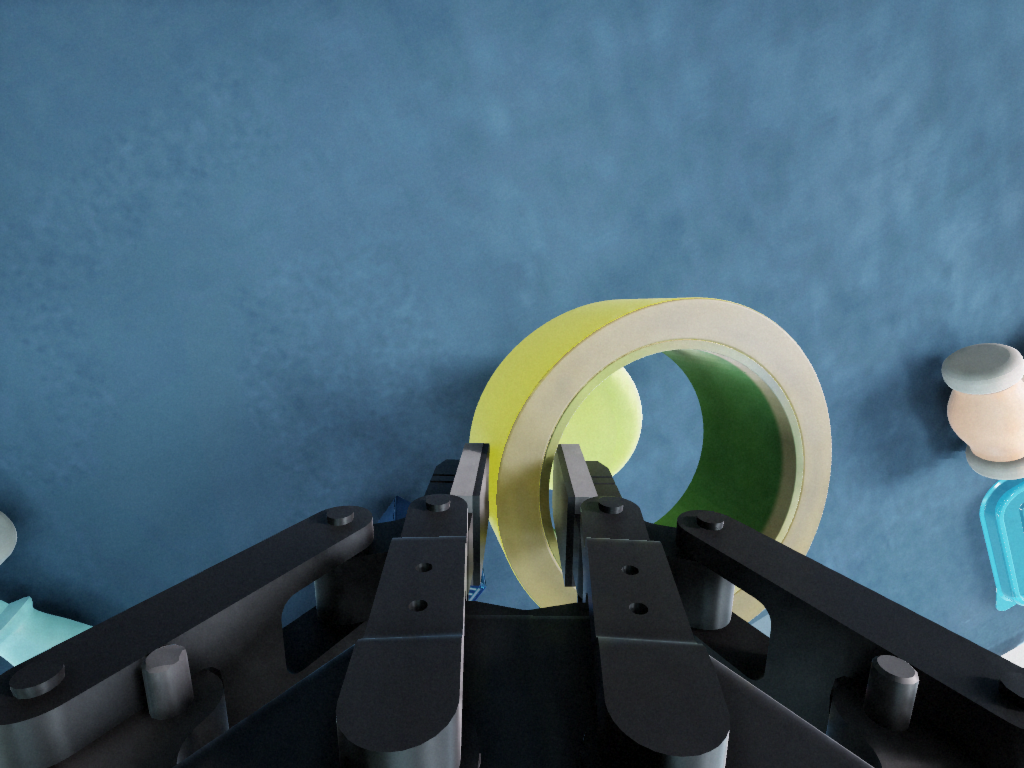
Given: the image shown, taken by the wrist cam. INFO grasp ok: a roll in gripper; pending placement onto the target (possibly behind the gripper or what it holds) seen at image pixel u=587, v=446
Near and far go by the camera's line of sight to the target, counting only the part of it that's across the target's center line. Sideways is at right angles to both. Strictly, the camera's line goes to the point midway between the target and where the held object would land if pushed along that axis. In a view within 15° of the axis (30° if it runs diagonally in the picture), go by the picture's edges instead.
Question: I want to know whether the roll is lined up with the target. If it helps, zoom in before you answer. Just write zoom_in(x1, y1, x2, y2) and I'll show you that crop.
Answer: zoom_in(450, 240, 830, 620)
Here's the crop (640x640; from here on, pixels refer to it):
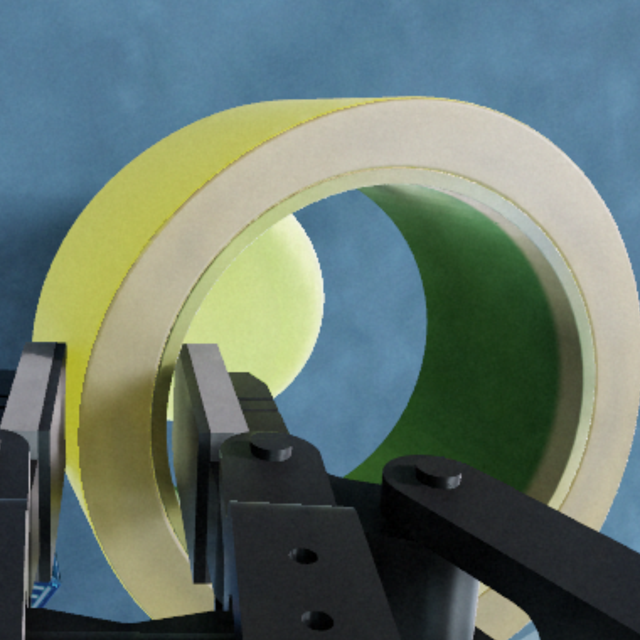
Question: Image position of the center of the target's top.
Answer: (232, 347)
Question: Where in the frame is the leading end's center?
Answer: (270, 338)
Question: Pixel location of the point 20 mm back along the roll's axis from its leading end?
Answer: (309, 362)
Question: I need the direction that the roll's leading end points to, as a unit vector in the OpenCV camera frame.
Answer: [-0.22, -0.14, 0.97]
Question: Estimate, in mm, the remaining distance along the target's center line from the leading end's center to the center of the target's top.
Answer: 9.5 mm
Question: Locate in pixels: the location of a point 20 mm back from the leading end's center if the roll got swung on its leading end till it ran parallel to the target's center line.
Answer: (304, 379)
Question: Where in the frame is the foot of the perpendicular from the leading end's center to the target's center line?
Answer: (244, 366)
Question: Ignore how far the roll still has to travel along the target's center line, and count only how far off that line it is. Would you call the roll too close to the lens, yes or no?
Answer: Yes
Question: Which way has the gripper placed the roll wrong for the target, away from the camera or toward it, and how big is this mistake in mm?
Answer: Toward the camera, 1.8 mm.
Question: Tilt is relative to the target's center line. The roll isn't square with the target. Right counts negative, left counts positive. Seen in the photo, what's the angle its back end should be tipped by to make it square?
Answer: 8°
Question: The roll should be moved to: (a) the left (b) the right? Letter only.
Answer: a
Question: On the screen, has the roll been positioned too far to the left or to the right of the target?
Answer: It has been positioned too far to the right.
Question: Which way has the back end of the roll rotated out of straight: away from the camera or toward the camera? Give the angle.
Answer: Toward the camera, 6°
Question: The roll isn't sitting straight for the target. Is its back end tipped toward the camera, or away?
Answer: Toward
